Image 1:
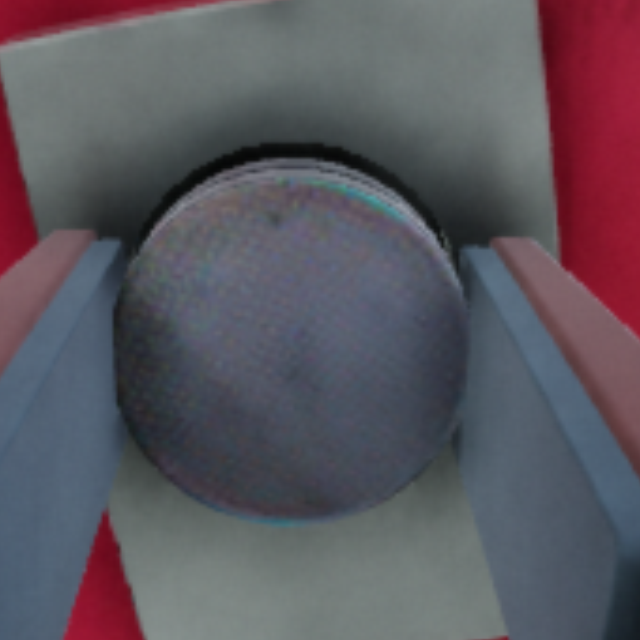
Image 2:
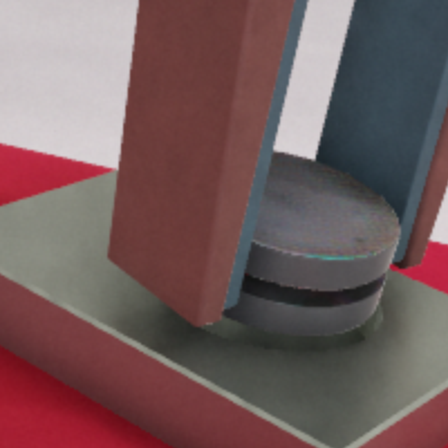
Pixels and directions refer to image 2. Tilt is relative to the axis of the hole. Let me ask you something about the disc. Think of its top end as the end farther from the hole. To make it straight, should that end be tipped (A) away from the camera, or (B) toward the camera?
A
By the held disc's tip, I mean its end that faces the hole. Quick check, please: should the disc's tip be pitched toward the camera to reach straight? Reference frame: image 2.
Yes
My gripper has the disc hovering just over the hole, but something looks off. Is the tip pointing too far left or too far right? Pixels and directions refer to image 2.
Too far left.
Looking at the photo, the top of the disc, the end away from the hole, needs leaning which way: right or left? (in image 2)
left
